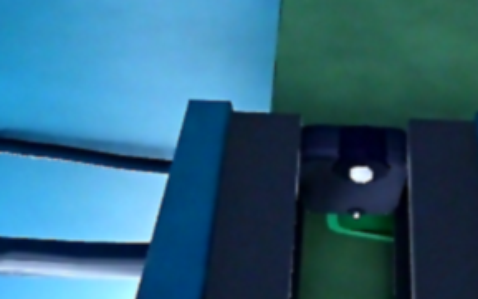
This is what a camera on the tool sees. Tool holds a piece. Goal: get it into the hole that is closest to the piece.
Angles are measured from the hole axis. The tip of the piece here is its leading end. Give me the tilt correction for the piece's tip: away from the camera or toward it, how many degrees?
Toward the camera, 5°
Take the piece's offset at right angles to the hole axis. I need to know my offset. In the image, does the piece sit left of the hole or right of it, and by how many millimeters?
Left of it, 6.0 mm
